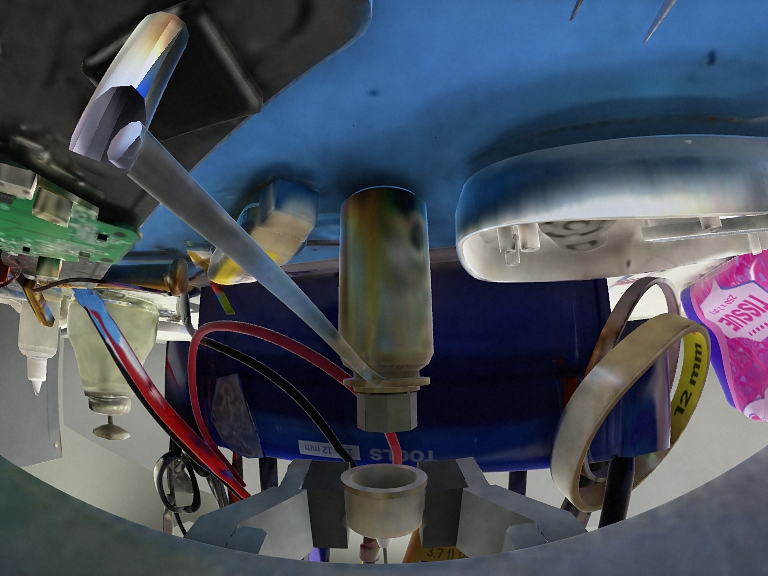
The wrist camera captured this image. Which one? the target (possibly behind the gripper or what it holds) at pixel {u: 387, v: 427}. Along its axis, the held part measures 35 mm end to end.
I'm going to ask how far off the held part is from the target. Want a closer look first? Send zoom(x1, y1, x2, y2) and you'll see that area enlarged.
zoom(270, 346, 500, 576)
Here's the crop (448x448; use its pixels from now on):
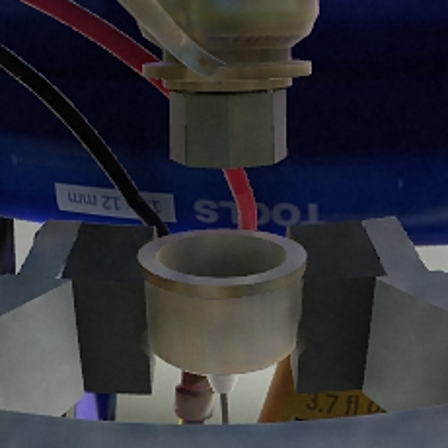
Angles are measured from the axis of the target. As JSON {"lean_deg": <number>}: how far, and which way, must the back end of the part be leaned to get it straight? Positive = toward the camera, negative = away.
{"lean_deg": 1.9}
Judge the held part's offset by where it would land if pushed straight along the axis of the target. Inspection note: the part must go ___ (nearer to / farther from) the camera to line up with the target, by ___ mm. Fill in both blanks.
Farther from, 3.0 mm
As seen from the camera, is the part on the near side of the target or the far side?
near
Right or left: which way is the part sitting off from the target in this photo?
left
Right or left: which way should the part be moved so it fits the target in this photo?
right
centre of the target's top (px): (228, 158)
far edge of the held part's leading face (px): (222, 229)
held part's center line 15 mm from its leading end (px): (222, 361)
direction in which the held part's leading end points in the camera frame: [0.00, -0.98, 0.19]
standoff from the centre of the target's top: 11.3 mm
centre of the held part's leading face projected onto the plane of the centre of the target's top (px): (220, 162)
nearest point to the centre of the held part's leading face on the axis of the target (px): (230, 246)
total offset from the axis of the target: 3.1 mm
